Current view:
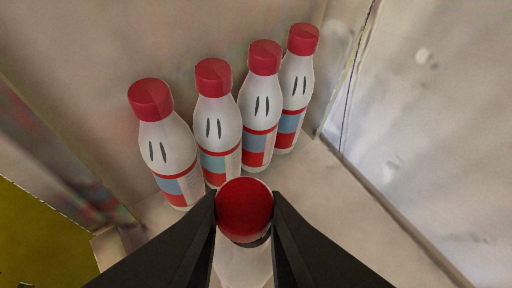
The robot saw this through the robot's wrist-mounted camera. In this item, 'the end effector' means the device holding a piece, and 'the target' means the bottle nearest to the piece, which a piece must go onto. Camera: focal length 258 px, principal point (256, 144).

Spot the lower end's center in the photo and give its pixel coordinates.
(243, 213)
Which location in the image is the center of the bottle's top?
(248, 222)
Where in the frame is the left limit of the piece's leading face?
(215, 210)
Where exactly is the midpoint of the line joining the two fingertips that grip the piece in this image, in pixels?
(244, 200)
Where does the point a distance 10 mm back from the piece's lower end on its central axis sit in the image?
(244, 206)
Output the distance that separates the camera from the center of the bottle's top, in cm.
11.8 cm
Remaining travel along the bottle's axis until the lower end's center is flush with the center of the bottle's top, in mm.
1.6 mm
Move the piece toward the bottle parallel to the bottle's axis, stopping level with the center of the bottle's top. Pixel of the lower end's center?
(243, 214)
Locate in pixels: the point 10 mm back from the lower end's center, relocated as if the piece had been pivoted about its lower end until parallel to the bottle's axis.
(244, 204)
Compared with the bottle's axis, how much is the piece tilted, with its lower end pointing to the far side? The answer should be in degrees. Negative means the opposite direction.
5
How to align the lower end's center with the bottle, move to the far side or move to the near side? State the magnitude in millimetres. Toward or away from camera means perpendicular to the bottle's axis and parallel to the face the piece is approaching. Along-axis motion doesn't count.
Near side, 3.6 mm
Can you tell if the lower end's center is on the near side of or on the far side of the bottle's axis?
Far side
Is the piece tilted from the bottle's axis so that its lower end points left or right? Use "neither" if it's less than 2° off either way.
neither
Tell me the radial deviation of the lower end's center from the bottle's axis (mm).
4.4 mm
